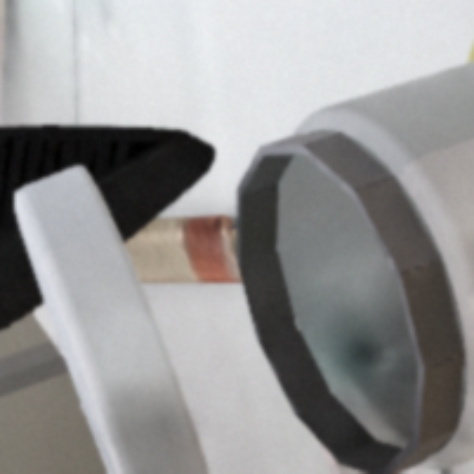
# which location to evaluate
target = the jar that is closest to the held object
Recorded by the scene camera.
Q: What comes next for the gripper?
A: Tilt the held object's rear end 15.9° toward the camera, pivoting on its leading end. Shift the held object 2.7 mm down in the image and 4.6 mm toward the camera. Then slide it straight on.
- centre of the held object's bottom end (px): [150, 354]
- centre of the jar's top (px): [321, 309]
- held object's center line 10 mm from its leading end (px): [85, 381]
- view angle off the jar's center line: 63.7°
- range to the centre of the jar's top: 25.3 cm
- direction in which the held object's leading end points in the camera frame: [0.91, -0.33, 0.25]
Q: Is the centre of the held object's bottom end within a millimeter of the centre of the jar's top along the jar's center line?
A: no
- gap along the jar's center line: 26.6 mm
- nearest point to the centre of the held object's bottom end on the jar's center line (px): [166, 368]
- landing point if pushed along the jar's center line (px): [303, 297]
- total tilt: 16.0°
